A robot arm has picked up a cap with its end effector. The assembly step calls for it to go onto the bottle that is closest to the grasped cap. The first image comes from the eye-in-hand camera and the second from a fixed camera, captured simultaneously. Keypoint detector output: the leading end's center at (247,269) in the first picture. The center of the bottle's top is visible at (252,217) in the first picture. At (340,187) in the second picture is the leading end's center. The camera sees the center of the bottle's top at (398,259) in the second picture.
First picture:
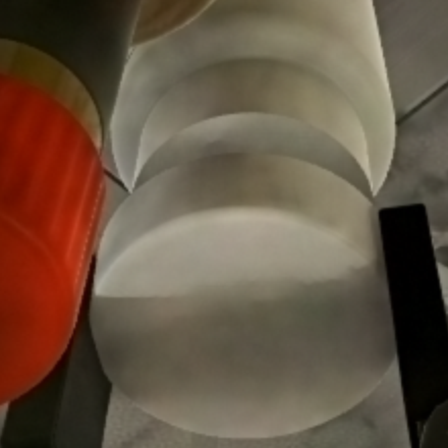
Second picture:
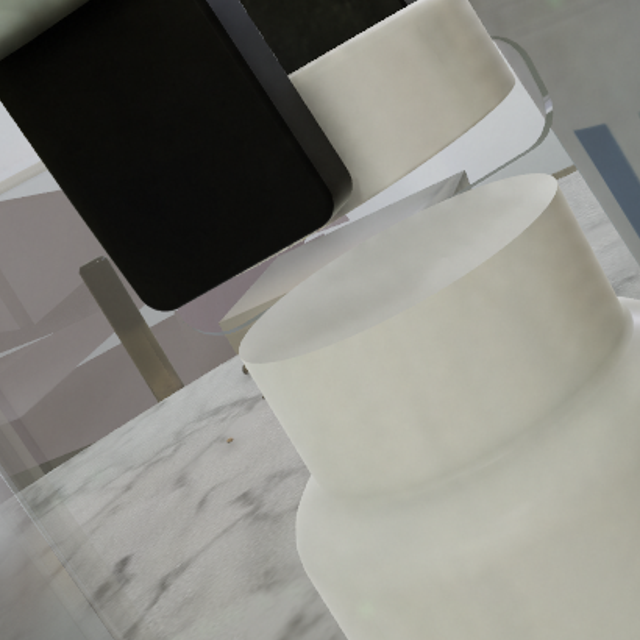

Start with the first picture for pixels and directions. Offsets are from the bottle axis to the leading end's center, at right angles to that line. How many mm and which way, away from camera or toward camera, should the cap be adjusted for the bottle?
2.4 mm toward the camera.
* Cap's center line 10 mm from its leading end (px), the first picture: (246,315)

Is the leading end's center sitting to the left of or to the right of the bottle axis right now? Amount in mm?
0.6 mm left
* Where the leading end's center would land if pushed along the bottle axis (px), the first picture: (248,229)
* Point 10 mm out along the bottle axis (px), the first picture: (251,256)

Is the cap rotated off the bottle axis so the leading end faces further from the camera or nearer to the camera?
Nearer

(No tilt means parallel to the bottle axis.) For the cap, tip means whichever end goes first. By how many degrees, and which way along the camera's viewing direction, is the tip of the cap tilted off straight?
3° toward the camera
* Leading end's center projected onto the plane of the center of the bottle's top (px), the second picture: (383,263)
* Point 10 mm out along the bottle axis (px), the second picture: (355,183)
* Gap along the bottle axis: 10.3 mm
